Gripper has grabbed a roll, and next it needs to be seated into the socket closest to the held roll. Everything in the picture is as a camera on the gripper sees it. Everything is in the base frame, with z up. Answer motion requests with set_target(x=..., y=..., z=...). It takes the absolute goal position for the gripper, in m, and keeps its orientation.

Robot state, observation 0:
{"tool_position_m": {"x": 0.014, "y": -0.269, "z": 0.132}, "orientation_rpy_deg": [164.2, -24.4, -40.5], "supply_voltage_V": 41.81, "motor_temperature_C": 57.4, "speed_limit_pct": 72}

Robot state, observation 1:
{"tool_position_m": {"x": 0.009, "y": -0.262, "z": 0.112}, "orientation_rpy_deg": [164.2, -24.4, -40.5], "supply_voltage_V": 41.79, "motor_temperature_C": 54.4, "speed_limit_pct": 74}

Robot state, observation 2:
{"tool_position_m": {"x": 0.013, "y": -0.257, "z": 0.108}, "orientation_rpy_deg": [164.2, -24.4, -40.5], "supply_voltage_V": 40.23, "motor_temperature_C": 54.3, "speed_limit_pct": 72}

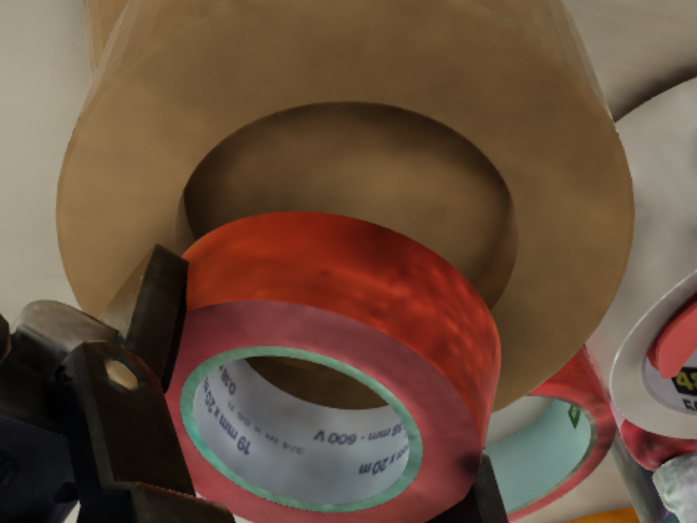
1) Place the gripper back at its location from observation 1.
set_target(x=0.009, y=-0.262, z=0.112)
